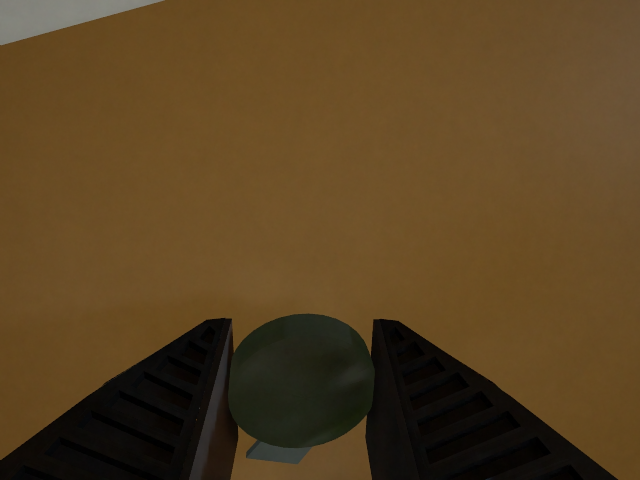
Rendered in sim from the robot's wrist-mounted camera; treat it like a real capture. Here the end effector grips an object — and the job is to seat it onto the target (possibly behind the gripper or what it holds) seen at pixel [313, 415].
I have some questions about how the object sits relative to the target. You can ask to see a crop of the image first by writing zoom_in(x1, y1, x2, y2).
zoom_in(130, 120, 490, 480)
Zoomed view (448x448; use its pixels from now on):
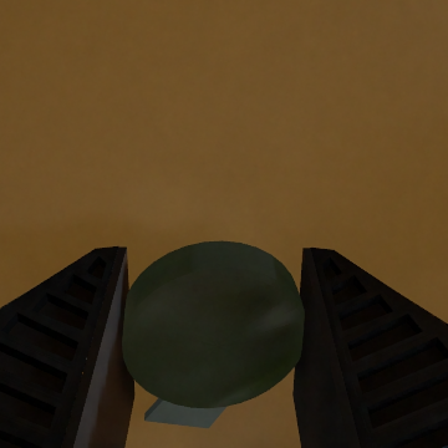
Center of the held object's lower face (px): [212, 311]
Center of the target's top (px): [228, 367]
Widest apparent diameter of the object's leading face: 177 px
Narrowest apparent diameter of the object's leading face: 133 px
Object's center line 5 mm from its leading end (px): [215, 335]
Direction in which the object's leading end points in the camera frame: [-0.14, -0.47, 0.87]
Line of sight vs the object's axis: 43°
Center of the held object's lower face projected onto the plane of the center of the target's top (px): [210, 287]
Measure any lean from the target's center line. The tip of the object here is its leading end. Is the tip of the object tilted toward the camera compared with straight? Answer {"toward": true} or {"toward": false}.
{"toward": true}
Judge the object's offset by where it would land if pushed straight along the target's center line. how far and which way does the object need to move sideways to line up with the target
1.6 mm right
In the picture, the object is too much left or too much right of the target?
Too much left
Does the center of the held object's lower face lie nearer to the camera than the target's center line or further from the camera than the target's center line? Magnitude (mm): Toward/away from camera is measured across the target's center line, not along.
Nearer, 14.5 mm
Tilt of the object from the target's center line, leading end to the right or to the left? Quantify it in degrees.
Left, 2°
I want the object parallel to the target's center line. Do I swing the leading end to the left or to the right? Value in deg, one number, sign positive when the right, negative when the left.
2
